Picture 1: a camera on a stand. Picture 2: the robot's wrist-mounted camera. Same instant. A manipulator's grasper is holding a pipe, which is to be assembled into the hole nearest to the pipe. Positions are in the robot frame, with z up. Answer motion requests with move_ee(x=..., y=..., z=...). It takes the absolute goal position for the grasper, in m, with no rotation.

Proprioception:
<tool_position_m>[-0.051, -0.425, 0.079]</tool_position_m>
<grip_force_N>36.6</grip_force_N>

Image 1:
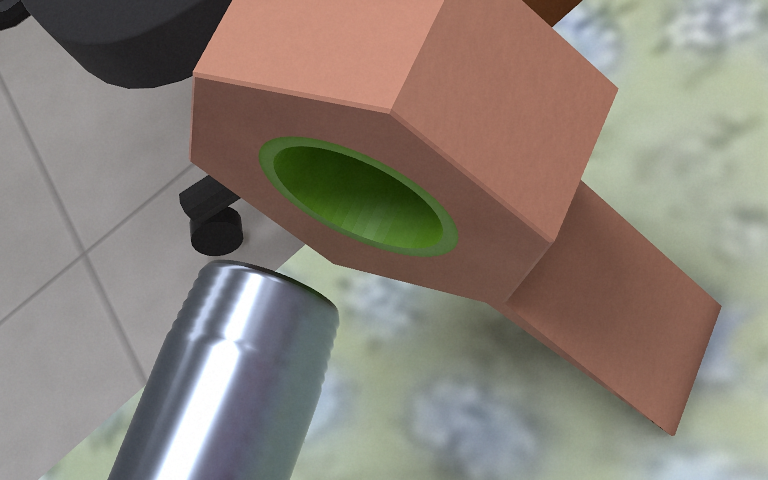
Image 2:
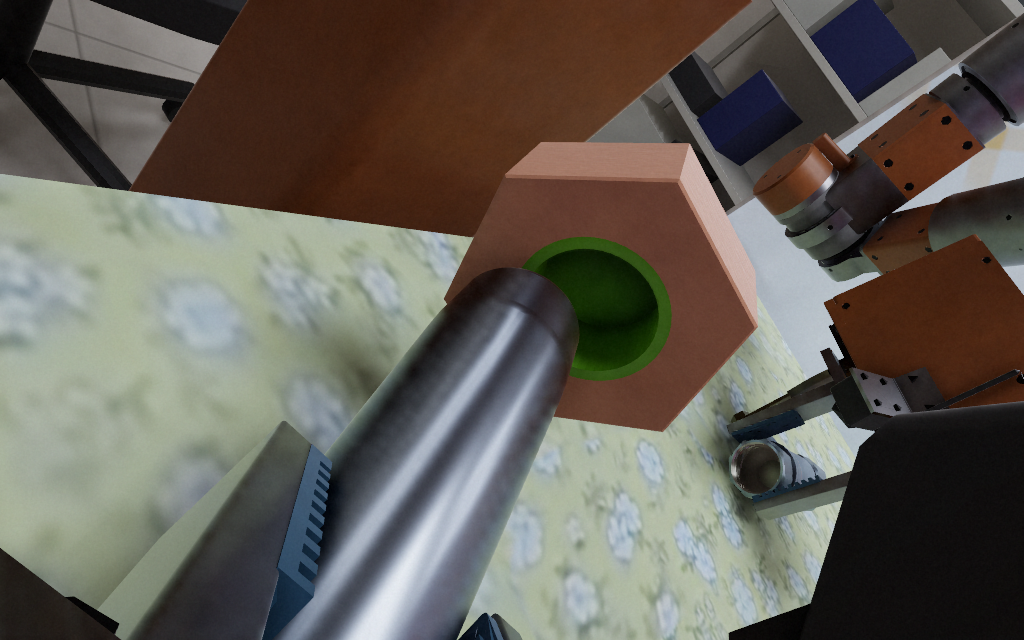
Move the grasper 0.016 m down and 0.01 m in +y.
move_ee(x=-0.051, y=-0.415, z=0.063)
